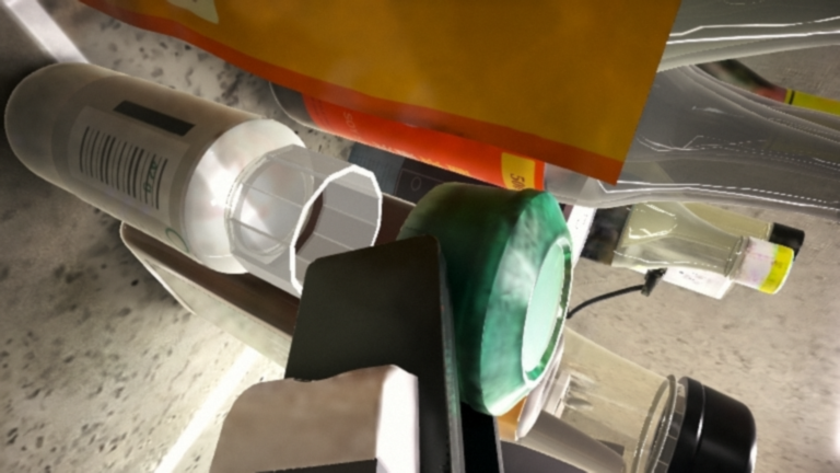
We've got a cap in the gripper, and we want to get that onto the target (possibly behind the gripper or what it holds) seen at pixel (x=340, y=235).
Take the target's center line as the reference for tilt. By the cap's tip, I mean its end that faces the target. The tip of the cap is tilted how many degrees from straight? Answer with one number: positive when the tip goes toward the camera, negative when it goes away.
-7°

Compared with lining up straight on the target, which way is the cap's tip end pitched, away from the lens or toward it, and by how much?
Away from the lens, 7°

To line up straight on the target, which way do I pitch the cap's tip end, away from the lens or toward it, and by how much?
Toward the lens, 7°

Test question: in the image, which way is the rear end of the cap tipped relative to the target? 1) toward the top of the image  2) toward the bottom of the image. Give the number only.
1

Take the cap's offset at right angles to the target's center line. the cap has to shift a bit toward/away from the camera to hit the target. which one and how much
away, 6.4 mm
